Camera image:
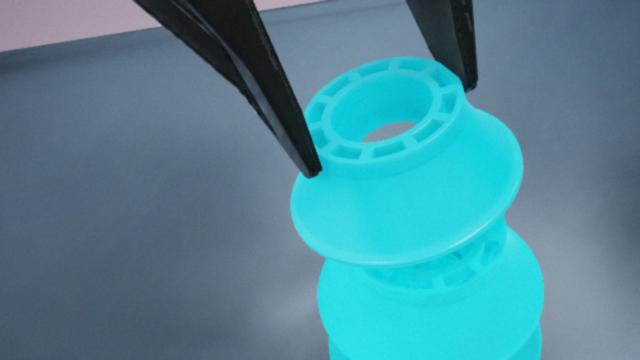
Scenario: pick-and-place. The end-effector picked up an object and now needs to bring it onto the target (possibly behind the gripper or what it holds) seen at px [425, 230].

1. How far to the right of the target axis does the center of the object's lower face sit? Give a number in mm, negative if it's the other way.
-4.6
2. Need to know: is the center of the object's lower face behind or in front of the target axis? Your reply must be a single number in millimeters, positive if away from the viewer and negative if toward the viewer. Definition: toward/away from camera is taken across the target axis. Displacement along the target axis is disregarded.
11.3
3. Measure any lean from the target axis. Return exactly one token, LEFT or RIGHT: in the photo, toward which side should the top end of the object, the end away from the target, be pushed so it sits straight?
RIGHT
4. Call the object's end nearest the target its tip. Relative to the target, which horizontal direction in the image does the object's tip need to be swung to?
Left
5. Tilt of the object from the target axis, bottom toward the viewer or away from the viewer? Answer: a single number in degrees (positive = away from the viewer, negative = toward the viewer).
-6
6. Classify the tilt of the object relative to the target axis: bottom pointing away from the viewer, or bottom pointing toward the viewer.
toward
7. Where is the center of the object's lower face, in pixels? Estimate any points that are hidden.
(404, 181)
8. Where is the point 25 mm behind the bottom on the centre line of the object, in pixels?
(381, 108)
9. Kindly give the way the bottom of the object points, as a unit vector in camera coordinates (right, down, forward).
[0.29, 0.73, 0.62]
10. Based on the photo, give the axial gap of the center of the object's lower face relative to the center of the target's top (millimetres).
7.2 mm
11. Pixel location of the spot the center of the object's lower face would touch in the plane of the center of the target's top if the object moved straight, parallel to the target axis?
(405, 199)
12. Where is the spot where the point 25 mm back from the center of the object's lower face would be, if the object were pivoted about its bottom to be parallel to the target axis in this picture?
(399, 112)
